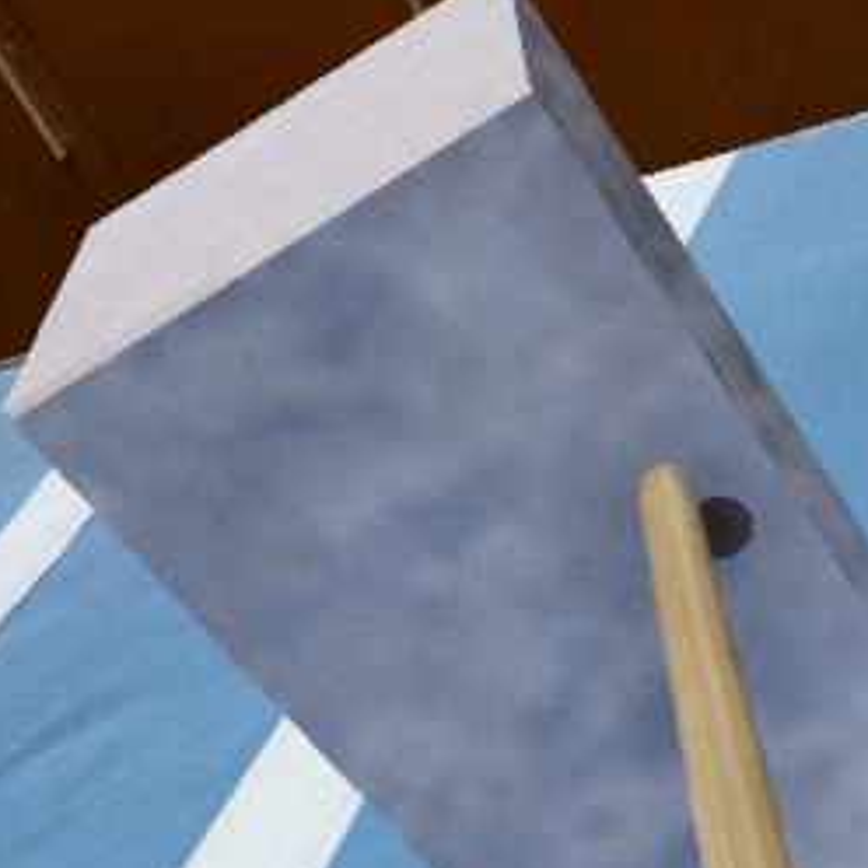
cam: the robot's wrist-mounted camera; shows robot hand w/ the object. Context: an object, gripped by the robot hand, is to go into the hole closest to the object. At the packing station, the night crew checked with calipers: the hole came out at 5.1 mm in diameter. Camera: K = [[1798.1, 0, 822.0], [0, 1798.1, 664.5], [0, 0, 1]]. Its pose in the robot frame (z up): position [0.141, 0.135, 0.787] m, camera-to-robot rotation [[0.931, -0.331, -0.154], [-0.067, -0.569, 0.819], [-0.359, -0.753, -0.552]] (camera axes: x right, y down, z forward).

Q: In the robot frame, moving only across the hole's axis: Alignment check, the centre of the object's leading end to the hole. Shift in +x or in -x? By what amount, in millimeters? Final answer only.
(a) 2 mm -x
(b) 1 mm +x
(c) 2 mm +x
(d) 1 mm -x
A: c
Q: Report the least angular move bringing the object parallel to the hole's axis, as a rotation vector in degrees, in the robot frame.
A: [-3, 0, 1]
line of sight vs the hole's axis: 29 degrees
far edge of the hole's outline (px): (726, 558)
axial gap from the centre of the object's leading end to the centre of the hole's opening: 3 mm
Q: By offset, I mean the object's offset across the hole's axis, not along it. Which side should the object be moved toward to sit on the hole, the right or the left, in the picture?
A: right
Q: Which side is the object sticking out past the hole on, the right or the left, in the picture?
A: left
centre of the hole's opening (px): (718, 528)
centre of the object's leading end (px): (662, 480)
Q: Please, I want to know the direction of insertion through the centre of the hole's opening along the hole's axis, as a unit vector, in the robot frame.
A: [-0.13, 0.99, 0.00]
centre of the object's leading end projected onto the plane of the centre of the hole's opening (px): (658, 462)
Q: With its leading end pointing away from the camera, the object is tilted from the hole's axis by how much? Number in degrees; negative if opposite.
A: -3
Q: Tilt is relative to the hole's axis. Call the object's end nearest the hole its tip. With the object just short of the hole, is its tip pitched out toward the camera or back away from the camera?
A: Out toward the camera
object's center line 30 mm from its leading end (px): (721, 745)
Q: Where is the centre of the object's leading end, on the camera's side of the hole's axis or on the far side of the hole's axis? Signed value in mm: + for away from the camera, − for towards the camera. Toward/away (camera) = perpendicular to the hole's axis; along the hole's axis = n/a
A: -6
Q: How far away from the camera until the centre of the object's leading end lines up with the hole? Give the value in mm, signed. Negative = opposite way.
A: 6
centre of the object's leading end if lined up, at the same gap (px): (724, 546)
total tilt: 3 degrees
